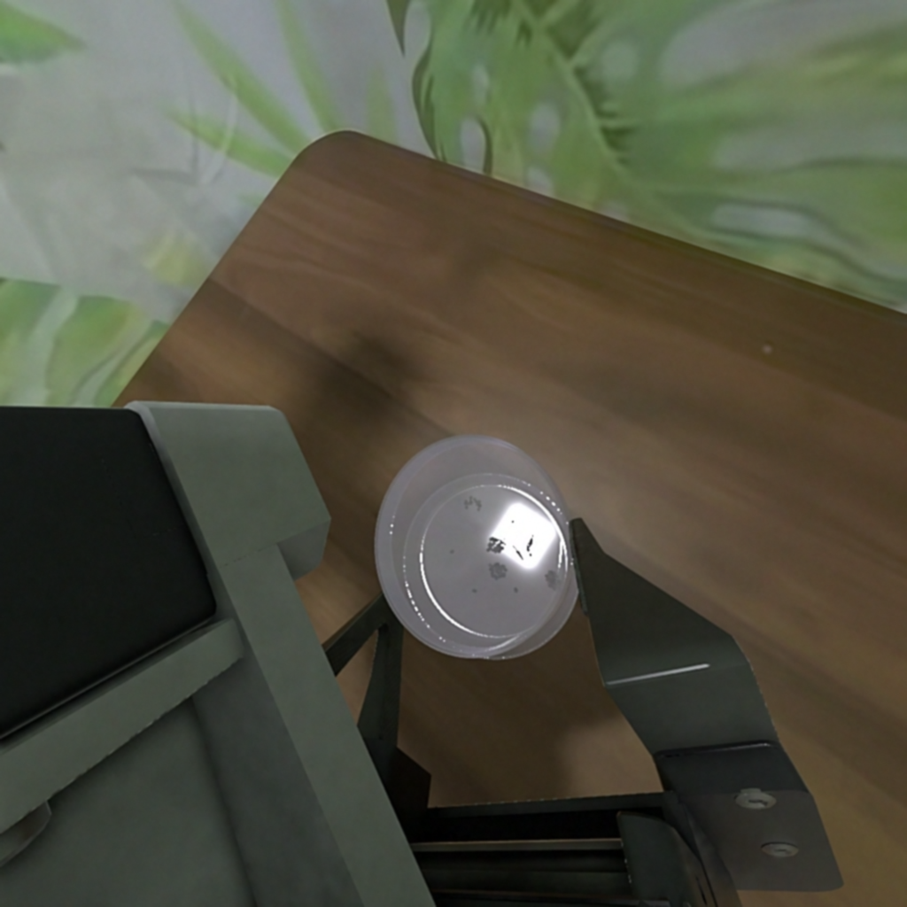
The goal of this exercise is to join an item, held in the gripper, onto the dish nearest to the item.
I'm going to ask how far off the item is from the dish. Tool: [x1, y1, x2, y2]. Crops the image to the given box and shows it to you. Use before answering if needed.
[260, 310, 700, 750]
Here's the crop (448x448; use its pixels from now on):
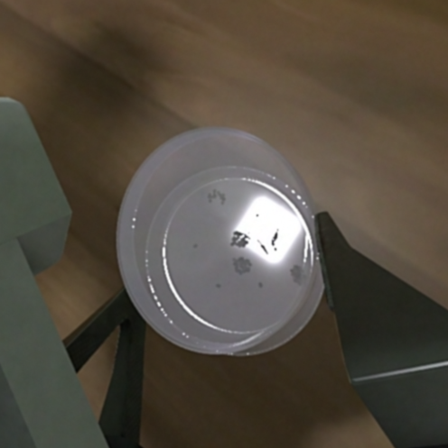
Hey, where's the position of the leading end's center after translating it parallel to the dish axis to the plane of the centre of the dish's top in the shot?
[219, 230]
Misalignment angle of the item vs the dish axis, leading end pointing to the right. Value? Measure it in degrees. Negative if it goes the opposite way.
16
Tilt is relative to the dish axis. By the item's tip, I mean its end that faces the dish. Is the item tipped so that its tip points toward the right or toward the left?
Its tip points toward the right.
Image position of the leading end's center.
[213, 231]
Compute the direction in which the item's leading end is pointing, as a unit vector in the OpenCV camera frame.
[0.47, 0.23, 0.85]
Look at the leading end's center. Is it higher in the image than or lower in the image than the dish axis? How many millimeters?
Higher, 11.9 mm
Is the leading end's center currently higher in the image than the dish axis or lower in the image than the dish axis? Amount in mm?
Higher, 11.9 mm
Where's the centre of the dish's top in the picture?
[230, 255]
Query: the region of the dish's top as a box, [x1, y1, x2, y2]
[145, 165, 326, 355]
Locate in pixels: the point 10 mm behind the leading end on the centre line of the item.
[203, 230]
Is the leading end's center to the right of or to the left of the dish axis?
Left
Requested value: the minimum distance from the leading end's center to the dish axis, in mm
13.2 mm
